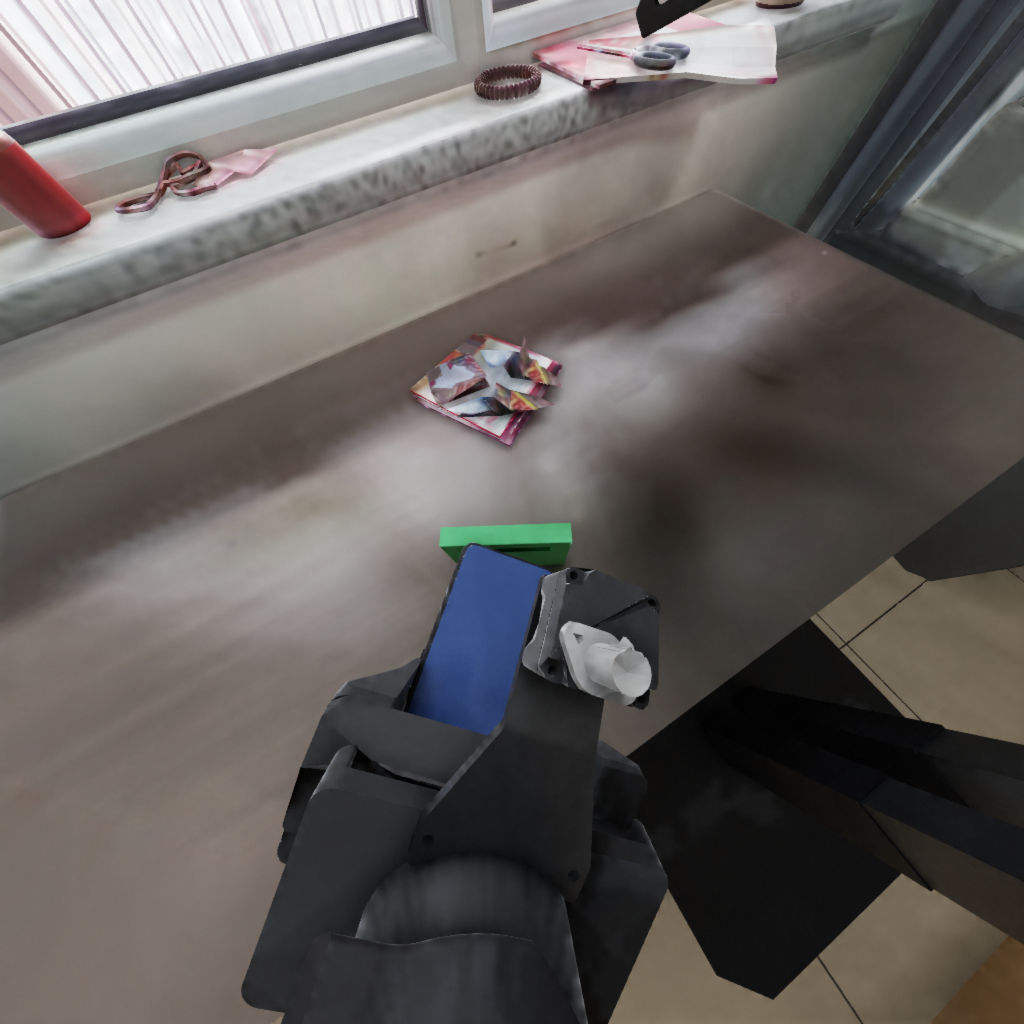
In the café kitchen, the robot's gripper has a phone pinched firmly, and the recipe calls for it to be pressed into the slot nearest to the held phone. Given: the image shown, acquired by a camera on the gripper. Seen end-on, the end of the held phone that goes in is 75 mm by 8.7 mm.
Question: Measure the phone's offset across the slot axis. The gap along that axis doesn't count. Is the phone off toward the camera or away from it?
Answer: toward
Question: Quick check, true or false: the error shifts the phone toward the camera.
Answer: True
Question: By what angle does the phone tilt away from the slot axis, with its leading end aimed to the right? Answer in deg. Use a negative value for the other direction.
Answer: +15
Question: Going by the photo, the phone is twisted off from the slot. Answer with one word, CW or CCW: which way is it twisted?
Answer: CW
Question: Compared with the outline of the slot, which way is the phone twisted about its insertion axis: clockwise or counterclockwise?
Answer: It's twisted clockwise.
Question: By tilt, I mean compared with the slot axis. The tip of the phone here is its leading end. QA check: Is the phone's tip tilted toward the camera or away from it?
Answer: The tip is tilted 10° away from the camera.
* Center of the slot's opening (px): (507,550)
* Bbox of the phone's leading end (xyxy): [471, 541, 551, 570]
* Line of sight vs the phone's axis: 65 deg
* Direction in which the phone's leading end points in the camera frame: [0.24, -0.81, 0.54]
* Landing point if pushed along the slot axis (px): (512,541)
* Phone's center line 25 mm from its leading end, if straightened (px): (512,589)
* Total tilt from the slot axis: 18 deg
